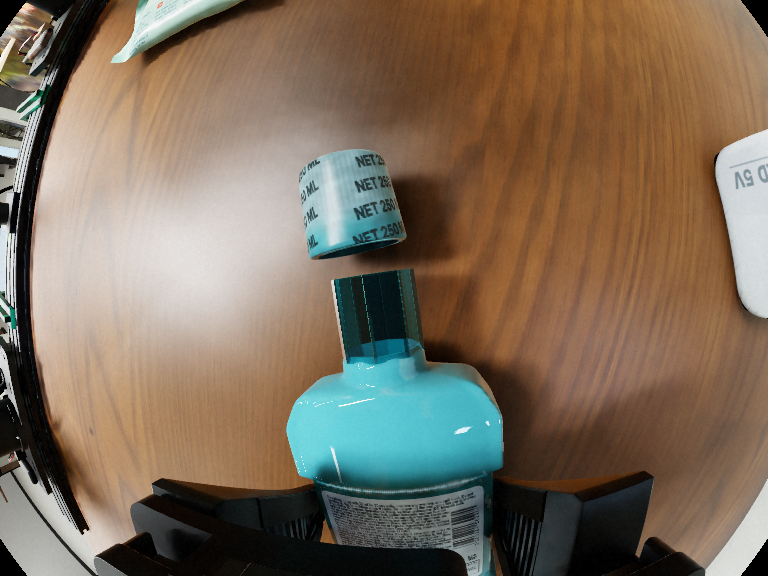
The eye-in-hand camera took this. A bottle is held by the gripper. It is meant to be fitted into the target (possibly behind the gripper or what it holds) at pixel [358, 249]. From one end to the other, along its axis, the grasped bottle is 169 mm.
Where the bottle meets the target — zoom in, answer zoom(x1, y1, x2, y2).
zoom(250, 226, 600, 576)
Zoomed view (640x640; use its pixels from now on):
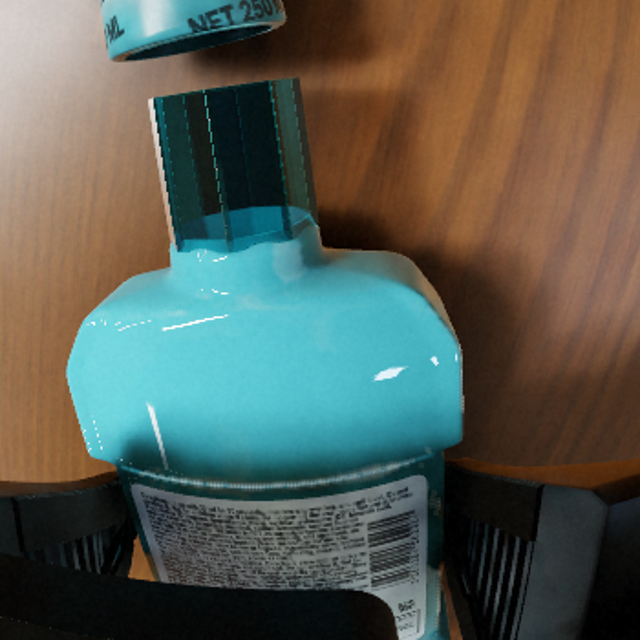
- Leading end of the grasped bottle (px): [221, 88]
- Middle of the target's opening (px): [198, 42]
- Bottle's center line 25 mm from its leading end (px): [242, 226]
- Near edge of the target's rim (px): [195, 34]
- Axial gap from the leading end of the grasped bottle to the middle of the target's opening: 9.0 mm
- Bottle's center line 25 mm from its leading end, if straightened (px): [251, 224]
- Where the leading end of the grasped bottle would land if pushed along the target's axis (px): [210, 38]

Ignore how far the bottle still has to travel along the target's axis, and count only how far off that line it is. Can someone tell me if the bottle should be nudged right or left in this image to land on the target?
It should be nudged left.

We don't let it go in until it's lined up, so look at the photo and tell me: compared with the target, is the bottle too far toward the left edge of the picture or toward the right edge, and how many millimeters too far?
Toward the right edge, 2.3 mm

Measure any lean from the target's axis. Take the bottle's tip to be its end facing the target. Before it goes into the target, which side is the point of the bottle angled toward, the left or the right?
It's angled toward the right.

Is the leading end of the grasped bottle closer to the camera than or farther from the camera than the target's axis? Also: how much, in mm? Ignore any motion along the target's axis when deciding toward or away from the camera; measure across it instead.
Hard to tell from this view: somewhere between 5.0 mm closer and 10.0 mm farther. A closer look or another angle would help.
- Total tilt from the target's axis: 4°
